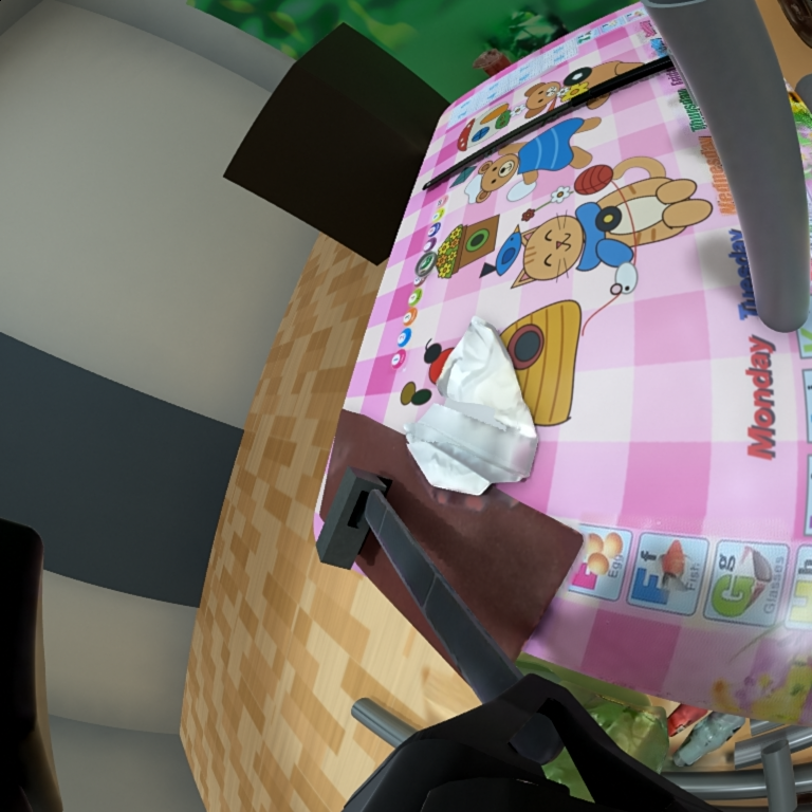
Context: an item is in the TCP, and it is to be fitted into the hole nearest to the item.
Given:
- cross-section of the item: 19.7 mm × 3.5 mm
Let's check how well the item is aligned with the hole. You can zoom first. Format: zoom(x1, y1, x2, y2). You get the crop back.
zoom(300, 420, 430, 550)
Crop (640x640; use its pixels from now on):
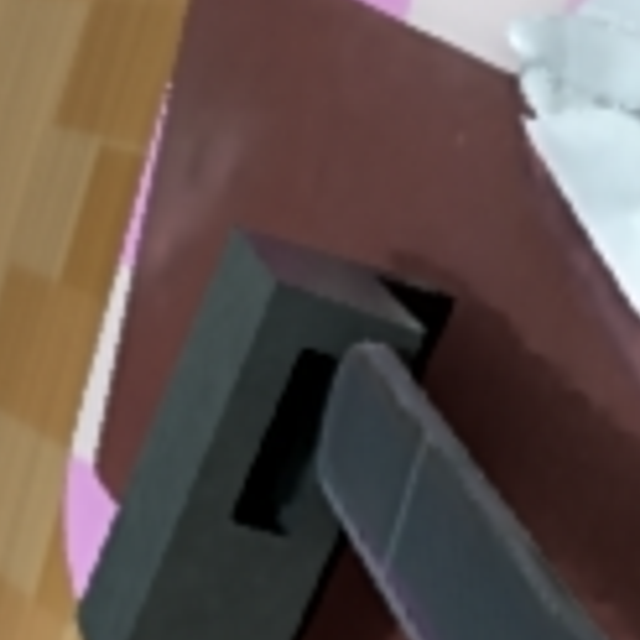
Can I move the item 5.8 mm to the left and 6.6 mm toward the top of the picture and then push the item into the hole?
No. That move goes the wrong way. Tilt the item's tail end 5° toward the top of the picture, pivoting on its leading end. Turn it 7° clockwise, as seen from its tail end. Shift the item 5.8 mm to the left and 6.6 mm toward the bottom of the picture. Then push it straight in.
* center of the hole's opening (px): (296, 444)
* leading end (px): (341, 393)
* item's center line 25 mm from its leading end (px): (399, 483)
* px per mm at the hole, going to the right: 7.8
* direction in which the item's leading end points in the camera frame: [-0.34, -0.20, 0.92]
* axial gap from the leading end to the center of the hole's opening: 0.9 mm
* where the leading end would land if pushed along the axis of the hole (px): (339, 391)
